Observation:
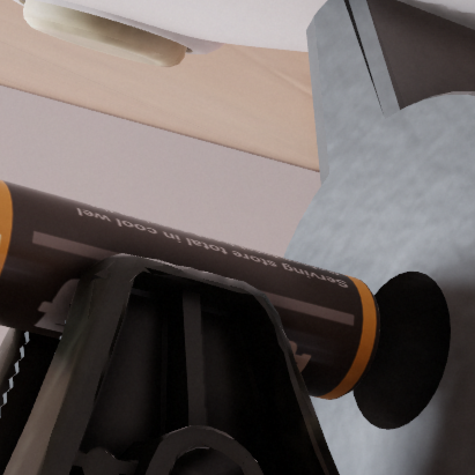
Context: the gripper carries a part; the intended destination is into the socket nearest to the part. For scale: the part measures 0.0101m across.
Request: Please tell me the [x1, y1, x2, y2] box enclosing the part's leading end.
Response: [311, 279, 385, 401]

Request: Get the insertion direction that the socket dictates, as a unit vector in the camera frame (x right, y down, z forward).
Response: [0.81, 0.23, 0.54]

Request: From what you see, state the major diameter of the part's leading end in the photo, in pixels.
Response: 125

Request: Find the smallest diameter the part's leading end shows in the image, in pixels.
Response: 70

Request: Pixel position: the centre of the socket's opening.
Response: [398, 349]

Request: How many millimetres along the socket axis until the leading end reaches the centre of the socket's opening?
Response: 2.9 mm

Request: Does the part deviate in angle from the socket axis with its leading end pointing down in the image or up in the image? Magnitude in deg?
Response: 0 deg

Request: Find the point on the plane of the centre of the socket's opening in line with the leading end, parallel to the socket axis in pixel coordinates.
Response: [375, 347]

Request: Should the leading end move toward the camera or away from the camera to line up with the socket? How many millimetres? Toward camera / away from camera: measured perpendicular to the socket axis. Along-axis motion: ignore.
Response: 3.2 mm toward

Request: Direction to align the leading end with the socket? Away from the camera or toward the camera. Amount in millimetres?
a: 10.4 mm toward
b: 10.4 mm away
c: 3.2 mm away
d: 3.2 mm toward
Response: d

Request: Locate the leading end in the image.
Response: [347, 340]

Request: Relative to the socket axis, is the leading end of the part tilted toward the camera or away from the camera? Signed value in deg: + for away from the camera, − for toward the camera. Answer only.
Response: 0

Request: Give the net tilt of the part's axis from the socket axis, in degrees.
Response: 0
